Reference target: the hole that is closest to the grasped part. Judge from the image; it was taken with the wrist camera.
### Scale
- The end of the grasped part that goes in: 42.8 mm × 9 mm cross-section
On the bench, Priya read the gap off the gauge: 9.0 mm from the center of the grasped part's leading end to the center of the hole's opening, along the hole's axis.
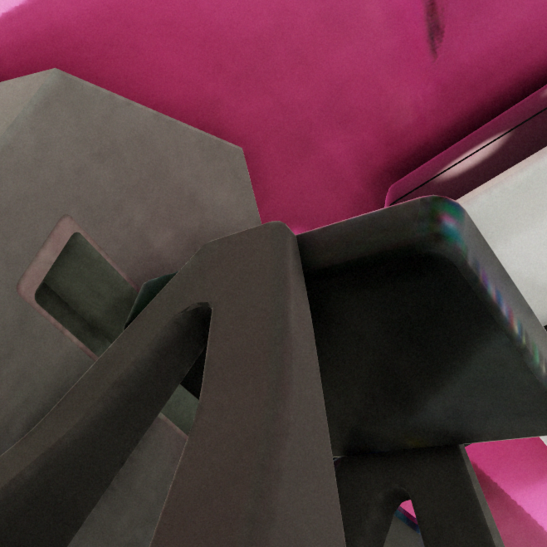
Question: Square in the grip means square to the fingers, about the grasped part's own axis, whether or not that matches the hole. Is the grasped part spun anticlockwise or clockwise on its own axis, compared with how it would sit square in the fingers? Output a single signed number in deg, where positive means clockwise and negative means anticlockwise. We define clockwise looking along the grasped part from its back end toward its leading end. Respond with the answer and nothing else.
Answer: 1
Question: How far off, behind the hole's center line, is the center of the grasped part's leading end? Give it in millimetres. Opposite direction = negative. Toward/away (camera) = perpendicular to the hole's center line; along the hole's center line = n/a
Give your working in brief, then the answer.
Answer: Leading end at [206, 380], hole at [143, 347]
Gap along the axis ≈ 9.0 mm
Pushed straight in, it lands at [167, 377]
Its miss has a component of 26.8 px away from the viewer
Scale that way ≈ 4.08 px/mm
Offset = 26.8 / 4.08 = 6.6 mm
Final answer: 6.6
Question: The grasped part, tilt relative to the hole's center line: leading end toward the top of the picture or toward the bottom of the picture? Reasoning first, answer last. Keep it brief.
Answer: Leading end at [206, 380]
50 mm back along its center line: [490, 326]
If it were straight, that would be at [503, 403]
The difference has a component of 76.6 px toward the top of the picture
At about 7.82 px/mm, that's 76.6 / 7.82 = 9.8 mm
Its back end leans asin(9.8 / 50) = 11° that way, so its leading end points toward the bottom of the picture
Final answer: Down
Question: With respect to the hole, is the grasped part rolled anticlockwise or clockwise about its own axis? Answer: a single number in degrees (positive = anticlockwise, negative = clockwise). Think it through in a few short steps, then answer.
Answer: Across its leading end, its midline runs from [199, 404] to [214, 357]
Matched to the hole, that would run from [199, 404] to [214, 356]
So it's rolled about 1° clockwise
Final answer: -1
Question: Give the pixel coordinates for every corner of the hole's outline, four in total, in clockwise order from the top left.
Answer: [75, 228], [227, 383], [201, 447], [31, 298]
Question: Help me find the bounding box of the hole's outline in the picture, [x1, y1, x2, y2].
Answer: [31, 228, 227, 447]
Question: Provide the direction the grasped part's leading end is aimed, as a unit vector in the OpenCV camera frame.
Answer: [-0.81, 0.27, 0.53]
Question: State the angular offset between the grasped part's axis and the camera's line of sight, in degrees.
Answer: 49°
